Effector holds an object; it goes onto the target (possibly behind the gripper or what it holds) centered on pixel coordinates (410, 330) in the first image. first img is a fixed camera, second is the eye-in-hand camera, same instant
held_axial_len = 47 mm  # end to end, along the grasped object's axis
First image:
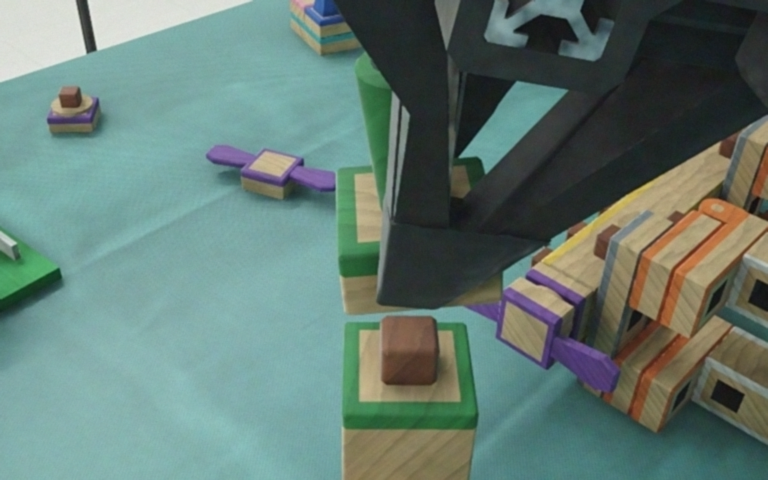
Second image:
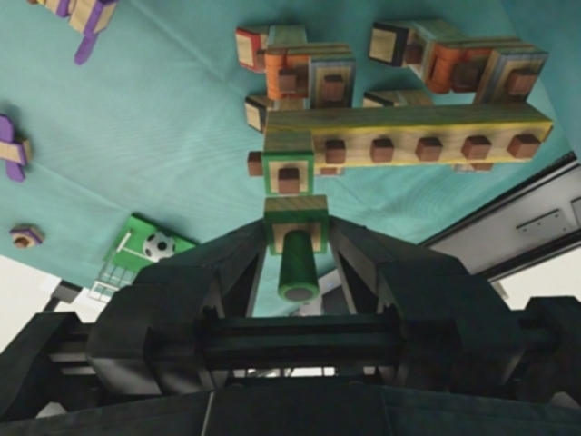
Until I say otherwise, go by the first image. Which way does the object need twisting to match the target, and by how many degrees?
Clockwise, 2°
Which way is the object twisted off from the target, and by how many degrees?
Counterclockwise, 2°
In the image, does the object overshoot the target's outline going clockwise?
No.
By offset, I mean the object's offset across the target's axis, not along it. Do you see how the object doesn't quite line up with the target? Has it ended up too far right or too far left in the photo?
It's ended up too far right.
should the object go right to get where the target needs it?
no
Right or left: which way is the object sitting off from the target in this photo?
right
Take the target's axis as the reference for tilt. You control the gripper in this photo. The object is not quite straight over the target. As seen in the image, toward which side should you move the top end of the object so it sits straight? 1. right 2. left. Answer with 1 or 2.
1
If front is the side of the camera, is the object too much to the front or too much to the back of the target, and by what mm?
Too much to the front, 4.3 mm.
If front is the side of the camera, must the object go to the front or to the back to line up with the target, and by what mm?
To the back, 4.3 mm.
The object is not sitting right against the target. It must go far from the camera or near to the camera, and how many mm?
Far from the camera, by 4.3 mm.
